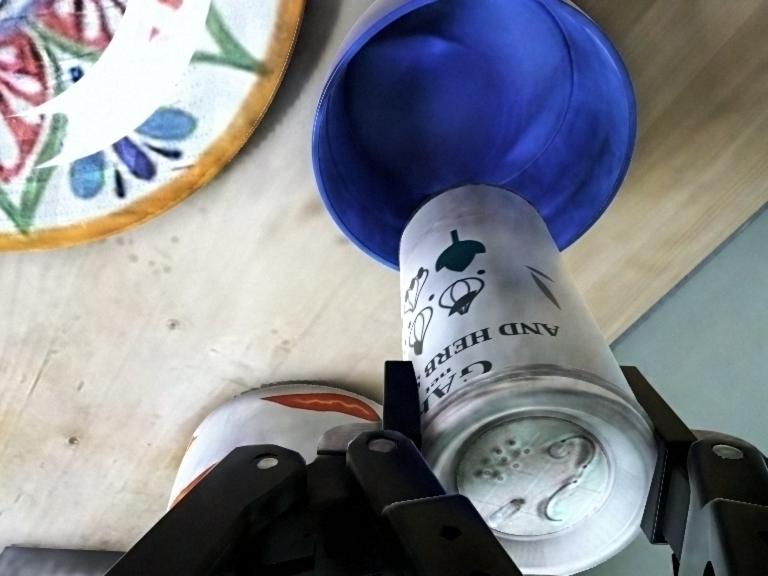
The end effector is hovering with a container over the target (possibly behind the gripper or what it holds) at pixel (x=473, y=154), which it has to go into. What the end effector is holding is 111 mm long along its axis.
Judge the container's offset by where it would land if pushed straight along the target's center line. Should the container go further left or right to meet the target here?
right
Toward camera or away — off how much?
22.3 mm away from the camera.
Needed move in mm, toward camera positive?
22.3 mm
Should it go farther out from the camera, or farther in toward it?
Farther in toward the camera, 22.3 mm.
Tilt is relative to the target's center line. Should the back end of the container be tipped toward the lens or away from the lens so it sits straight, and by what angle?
Away from the lens, 10°
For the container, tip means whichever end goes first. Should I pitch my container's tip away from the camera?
No.
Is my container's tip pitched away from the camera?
Yes.
